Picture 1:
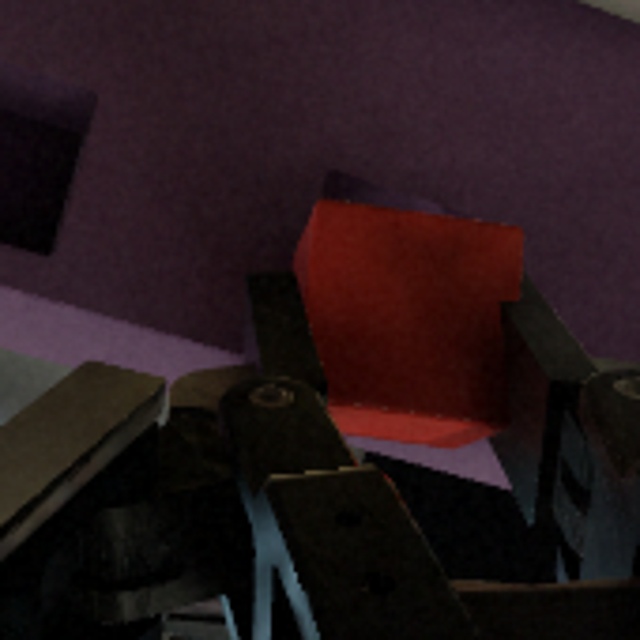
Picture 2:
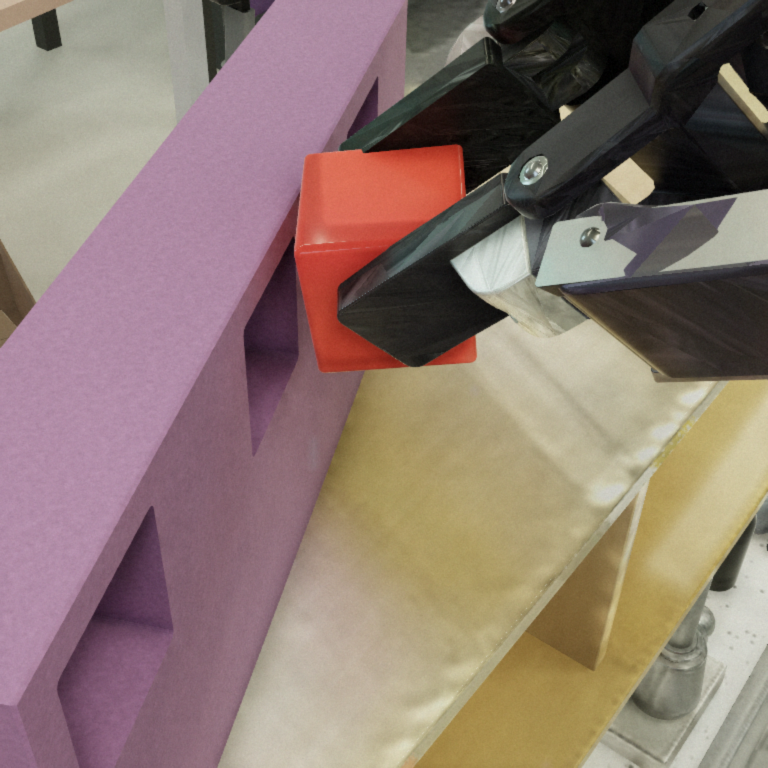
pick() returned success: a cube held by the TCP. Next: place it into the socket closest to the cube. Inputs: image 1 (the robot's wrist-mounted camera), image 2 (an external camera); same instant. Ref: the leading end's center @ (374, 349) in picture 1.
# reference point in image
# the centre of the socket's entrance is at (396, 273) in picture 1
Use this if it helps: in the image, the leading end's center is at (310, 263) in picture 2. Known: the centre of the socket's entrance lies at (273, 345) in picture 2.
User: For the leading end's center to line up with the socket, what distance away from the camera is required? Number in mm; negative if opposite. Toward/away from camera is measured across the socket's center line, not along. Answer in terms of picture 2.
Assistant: 7.1
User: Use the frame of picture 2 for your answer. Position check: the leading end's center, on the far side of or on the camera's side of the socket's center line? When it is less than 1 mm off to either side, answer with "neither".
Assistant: camera's side
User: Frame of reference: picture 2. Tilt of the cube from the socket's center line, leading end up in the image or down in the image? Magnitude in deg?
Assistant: down, 13°
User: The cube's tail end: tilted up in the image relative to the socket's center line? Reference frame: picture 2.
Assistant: yes
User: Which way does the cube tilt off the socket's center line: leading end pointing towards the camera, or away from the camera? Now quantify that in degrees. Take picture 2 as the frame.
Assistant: towards, 4°
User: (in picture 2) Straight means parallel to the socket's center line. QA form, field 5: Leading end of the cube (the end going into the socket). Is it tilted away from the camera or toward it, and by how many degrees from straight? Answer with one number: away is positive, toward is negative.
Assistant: -4°
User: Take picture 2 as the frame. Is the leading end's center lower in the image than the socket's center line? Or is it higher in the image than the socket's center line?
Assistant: higher
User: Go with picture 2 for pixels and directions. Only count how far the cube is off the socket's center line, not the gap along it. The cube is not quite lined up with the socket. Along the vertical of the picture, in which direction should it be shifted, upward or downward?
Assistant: Downward
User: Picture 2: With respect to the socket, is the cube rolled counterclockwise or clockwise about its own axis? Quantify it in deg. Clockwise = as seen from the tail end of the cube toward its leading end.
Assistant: counterclockwise, 5°
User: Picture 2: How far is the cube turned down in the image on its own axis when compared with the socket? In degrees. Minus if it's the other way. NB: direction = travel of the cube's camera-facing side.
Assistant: 5
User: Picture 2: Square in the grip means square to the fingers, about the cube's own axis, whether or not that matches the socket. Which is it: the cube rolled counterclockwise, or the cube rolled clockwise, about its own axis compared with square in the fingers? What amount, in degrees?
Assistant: clockwise, 9°
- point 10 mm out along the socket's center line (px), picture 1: (421, 254)
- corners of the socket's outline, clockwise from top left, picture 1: (326, 167), (488, 221), (468, 382), (295, 330)
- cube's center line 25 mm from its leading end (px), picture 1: (407, 316)
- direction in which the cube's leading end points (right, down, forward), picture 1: [-0.06, 0.26, 0.96]
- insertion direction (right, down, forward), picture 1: [-0.28, 0.33, 0.90]
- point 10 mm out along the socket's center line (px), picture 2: (324, 353)
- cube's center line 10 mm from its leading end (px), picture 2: (364, 259)
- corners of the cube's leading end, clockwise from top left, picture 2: (303, 151), (326, 273), (318, 376), (292, 252)
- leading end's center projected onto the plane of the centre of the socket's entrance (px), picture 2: (276, 258)
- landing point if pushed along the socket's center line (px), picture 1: (358, 359)
